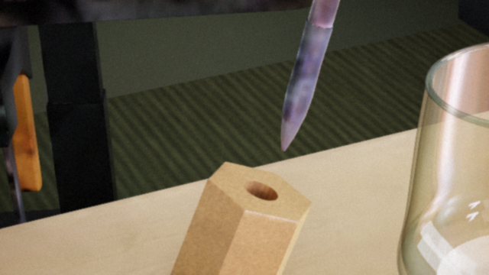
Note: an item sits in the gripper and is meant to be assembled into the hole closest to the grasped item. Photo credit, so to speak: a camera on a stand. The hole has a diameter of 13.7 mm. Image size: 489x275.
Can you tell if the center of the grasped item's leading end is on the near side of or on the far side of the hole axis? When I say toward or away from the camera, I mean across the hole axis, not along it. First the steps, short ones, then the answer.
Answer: Leading end at (283, 150), hole at (260, 190)
Gap along the axis ≈ 15.8 mm
Pushed straight in, it lands at (268, 186)
Its miss has a component of 6.8 px to the far side
Scale that way ≈ 1.09 px/mm
Offset = 6.8 / 1.09 = 6.2 mm
So: far side
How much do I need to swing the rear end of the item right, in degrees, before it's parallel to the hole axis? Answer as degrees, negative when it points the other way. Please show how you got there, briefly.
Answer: Leading end at (283, 150)
50 mm back along its center line: (319, 24)
If it were straight, that would be at (333, 29)
The difference has a component of 14.3 px left
At about 2.82 px/mm, that's 14.3 / 2.82 = 5.1 mm
Its rear end leans asin(5.1 / 50) = 6° that way, so its leading end points right
So: 6
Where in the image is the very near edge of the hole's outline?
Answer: (257, 197)
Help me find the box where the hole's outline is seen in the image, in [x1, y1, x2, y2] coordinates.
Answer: [243, 180, 277, 200]
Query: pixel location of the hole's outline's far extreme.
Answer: (263, 183)
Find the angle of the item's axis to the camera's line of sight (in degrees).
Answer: 68
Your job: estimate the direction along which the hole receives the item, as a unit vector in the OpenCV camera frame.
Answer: [-0.34, 0.86, 0.38]
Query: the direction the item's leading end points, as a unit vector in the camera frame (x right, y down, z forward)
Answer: [-0.25, 0.90, 0.37]
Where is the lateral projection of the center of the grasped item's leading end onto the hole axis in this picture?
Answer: (275, 154)
